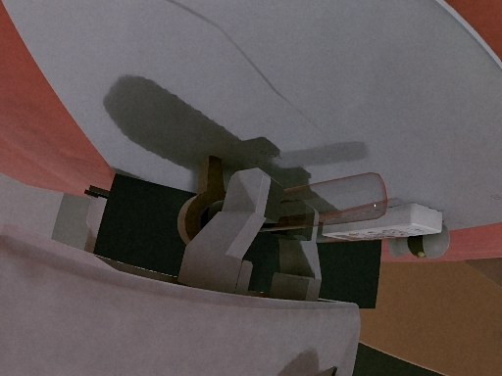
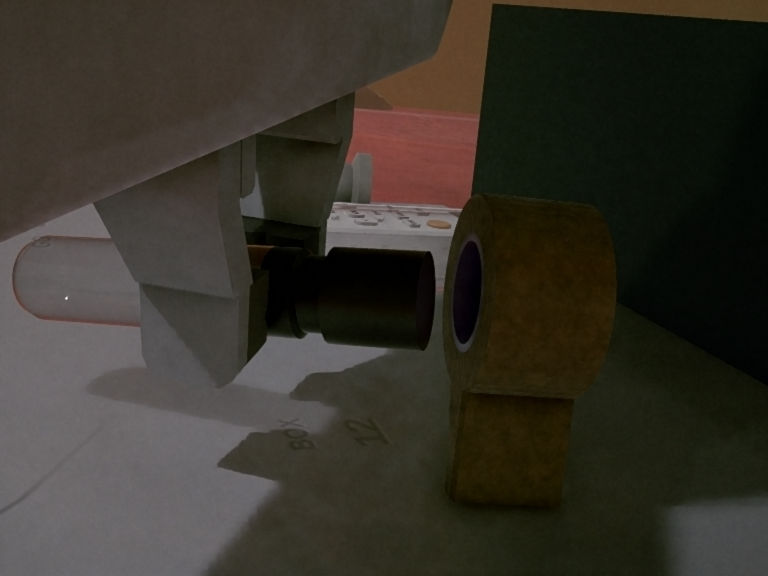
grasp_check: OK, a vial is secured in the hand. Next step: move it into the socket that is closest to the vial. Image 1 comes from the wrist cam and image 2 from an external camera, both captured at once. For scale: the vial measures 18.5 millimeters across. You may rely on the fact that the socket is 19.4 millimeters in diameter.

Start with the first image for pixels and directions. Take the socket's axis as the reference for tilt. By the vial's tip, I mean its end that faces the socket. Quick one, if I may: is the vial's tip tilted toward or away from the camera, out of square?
Toward
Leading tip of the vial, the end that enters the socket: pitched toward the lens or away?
Toward the lens
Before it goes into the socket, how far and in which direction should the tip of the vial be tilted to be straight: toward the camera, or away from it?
23° away from the camera
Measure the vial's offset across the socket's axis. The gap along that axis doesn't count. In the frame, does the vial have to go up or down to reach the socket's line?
It has to go down in the frame.
